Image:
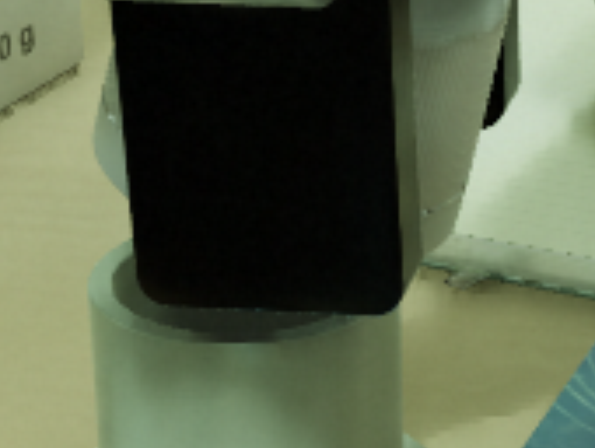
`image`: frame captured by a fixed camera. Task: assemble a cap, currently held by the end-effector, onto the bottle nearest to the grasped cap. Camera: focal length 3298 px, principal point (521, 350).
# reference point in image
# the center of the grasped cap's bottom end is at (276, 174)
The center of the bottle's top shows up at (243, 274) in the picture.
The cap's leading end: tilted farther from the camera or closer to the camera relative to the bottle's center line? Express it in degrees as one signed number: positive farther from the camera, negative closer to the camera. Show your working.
If it were straight, the cap would be seen about 67° from end-on
It's seen about 63° from end-on
Its top leans 67 - 63 = 4° closer to the camera, so its leading end points farther from the camera
So: 4

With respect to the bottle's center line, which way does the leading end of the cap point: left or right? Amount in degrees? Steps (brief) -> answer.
Leading end at (276, 174)
10 mm back along its center line: (302, 67)
If it were straight, that would be at (271, 61)
The difference has a component of 30.9 px right
At about 12.39 px/mm, that's 30.9 / 12.39 = 2.5 mm
Its top leans asin(2.5 / 10) = 14° that way, so its leading end points left
So: 14 degrees left

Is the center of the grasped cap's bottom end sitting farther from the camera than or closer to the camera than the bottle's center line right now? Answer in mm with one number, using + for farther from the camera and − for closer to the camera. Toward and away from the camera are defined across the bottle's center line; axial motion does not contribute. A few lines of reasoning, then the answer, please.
Leading end at (276, 174), bottle at (243, 274)
Gap along the axis ≈ 5.1 mm
Pushed straight on, it lands at (278, 231)
Its miss has a component of 41.7 px farther from the camera
Scale that way ≈ 5.06 px/mm
Offset = 41.7 / 5.06 = 8.2 mm
So: 8.2

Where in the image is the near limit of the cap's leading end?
(276, 266)

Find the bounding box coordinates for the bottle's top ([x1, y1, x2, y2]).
[87, 211, 400, 343]

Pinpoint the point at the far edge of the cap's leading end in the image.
(275, 91)

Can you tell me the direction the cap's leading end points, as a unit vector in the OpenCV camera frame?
[-0.25, 0.84, 0.48]
